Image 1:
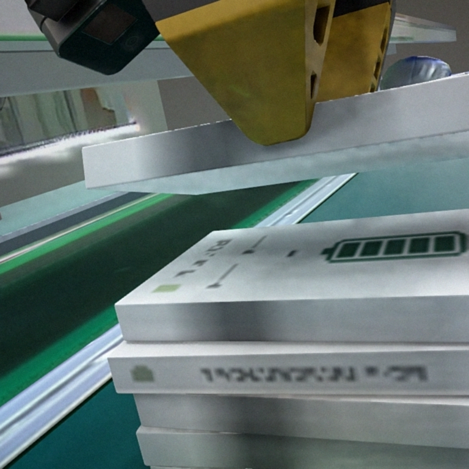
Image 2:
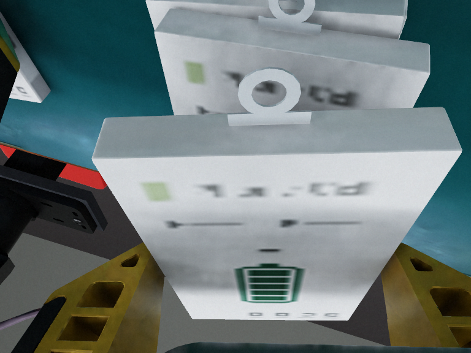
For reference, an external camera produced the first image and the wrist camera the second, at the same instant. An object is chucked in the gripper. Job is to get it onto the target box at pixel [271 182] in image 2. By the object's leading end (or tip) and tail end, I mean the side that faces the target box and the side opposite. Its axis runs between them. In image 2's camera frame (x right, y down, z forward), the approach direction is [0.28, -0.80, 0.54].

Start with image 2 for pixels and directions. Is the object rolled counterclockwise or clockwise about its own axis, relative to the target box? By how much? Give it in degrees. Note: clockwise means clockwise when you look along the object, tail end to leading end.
2° counterclockwise
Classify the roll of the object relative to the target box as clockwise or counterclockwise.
Counterclockwise
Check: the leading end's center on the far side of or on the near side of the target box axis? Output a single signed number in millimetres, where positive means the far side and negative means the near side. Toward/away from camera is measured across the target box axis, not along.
-3.8
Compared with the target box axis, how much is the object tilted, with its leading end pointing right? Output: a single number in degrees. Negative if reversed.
-14
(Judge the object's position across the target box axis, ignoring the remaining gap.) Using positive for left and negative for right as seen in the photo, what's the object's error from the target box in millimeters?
-4.7 mm
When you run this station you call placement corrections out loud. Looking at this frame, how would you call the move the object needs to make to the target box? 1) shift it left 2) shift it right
1
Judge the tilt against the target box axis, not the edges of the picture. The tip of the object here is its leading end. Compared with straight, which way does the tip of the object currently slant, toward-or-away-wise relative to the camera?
Away from the camera
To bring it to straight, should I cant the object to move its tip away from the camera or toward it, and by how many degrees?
Tip toward the camera, 2°
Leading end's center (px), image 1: (325, 167)
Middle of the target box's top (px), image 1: (344, 250)
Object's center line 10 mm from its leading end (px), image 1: (322, 137)
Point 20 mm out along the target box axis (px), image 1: (335, 191)
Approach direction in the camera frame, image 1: [0.19, 0.95, 0.25]
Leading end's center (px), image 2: (268, 238)
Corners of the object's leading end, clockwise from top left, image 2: (103, 116), (445, 105), (344, 294), (194, 293)
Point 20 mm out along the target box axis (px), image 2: (259, 223)
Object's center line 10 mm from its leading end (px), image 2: (269, 263)
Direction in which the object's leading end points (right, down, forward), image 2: [0.03, -0.82, 0.58]
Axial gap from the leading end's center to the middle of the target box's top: 27.0 mm
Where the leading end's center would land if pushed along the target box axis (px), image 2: (283, 180)
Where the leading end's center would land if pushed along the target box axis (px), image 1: (337, 245)
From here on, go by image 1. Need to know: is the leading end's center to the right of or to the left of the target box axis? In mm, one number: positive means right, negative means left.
-2.2
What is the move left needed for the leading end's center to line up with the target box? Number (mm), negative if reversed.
-2.2
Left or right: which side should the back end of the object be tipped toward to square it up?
Left
